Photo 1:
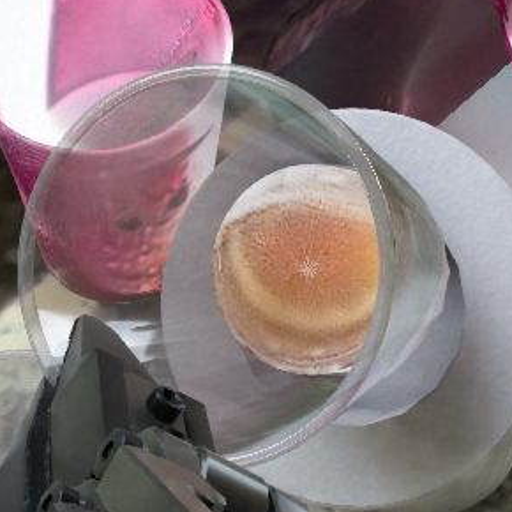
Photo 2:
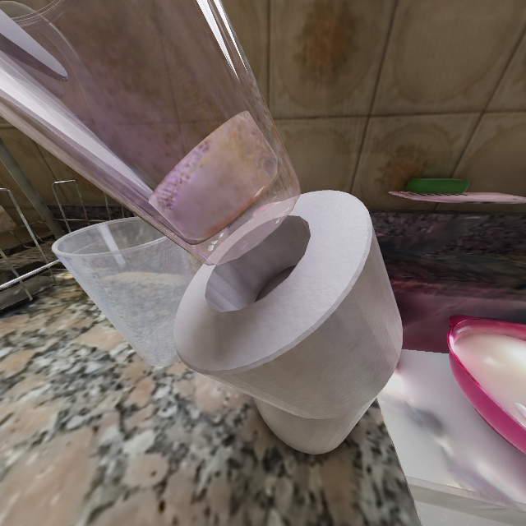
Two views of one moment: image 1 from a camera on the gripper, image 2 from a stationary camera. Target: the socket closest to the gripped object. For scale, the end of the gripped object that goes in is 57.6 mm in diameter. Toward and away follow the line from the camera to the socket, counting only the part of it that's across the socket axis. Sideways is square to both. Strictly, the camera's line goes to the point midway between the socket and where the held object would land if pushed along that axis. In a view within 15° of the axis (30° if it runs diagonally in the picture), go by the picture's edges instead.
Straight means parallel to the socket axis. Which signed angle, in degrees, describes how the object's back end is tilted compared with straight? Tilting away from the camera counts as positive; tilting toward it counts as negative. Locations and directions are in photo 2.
+2°
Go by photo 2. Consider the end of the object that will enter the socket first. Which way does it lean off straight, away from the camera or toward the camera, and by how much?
Toward the camera, 2°
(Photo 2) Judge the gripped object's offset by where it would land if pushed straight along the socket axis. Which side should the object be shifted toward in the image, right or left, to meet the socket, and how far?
Left, 8.7 mm
